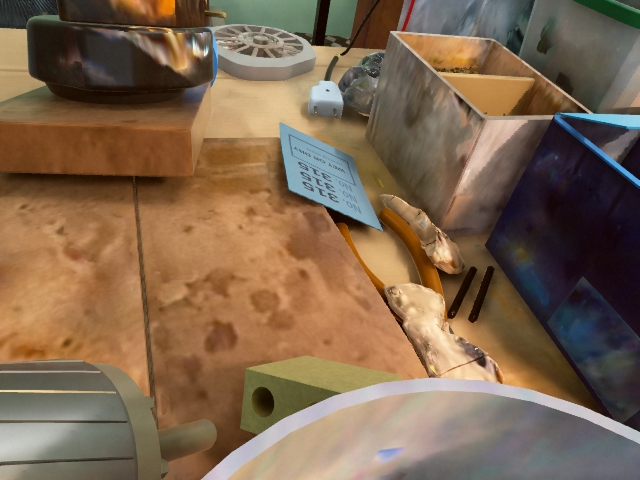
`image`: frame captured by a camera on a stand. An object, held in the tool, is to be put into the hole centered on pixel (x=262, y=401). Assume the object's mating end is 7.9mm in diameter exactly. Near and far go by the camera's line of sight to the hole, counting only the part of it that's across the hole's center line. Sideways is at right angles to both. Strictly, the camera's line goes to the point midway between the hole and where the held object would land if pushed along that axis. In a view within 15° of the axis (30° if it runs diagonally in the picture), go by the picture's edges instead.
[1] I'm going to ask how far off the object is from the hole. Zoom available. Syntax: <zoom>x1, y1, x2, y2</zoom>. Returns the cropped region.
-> <zoom>110, 250, 340, 480</zoom>
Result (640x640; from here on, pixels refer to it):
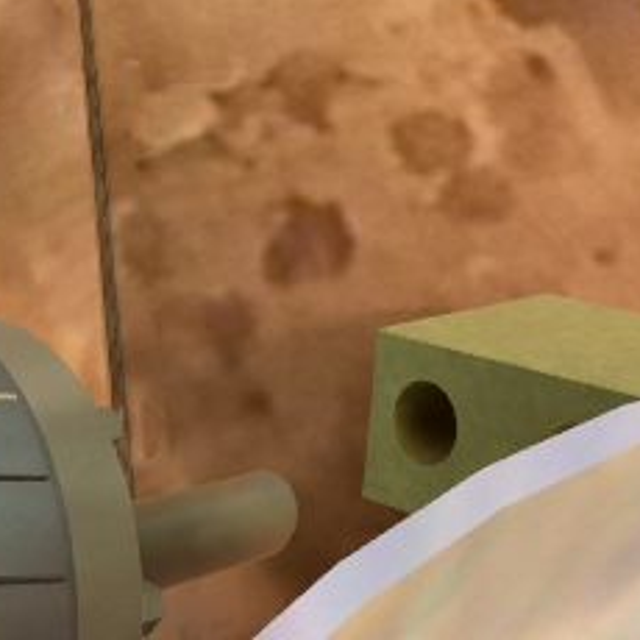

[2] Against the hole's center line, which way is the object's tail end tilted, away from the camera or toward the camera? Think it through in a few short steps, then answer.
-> If it were straight, the object would be seen about 48° from end-on
It's seen about 45° from end-on
Its tail end leans 48 - 45 = 3° toward the camera, so its leading end points away from the camera
=> toward

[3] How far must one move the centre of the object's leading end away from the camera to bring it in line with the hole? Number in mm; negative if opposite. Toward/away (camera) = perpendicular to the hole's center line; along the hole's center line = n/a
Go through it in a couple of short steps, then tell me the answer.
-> Leading end at x=272, y=510, hole at x=424, y=422
Gap along the axis ≈ 18.3 mm
Pushed straight in, it lands at x=394, y=467
Its miss has a component of 41.1 px away from the camera
Scale that way ≈ 6.87 px/mm
Offset = 41.1 / 6.87 = 6.0 mm
=> -6.0

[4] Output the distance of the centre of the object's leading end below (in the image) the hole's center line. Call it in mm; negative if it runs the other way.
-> +3.5
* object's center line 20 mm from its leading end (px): x=105, y=556
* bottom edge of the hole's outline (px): x=435, y=465
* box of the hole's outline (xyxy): [393, 379, 457, 466]
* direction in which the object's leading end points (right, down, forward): [0.51, 0.17, 0.85]
